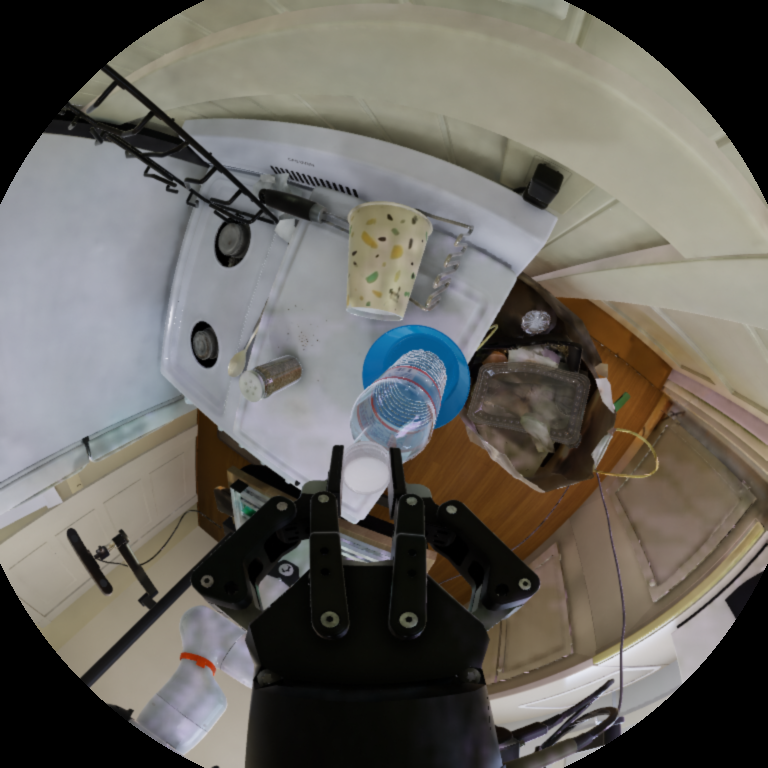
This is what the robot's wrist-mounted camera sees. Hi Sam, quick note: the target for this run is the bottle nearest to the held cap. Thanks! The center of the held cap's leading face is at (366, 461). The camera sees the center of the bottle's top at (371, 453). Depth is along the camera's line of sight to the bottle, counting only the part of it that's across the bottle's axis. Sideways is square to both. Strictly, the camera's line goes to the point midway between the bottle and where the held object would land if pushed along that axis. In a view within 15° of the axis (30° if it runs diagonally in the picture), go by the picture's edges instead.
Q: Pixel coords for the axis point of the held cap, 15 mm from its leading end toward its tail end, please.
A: (366, 477)

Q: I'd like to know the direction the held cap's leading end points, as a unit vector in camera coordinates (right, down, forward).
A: [-0.07, -0.32, 0.95]

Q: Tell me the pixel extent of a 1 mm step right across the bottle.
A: 1.7

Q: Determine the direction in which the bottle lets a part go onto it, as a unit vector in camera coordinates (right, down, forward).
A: [0.28, -0.28, 0.92]

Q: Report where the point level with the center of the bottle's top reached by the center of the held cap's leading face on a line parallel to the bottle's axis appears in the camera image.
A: (371, 454)

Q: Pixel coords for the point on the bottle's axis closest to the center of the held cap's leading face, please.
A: (365, 460)

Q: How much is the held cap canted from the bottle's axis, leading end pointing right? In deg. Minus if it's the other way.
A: -18

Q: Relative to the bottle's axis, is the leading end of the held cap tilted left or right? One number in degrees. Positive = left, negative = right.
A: +18

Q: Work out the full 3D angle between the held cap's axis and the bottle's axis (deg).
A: 20°
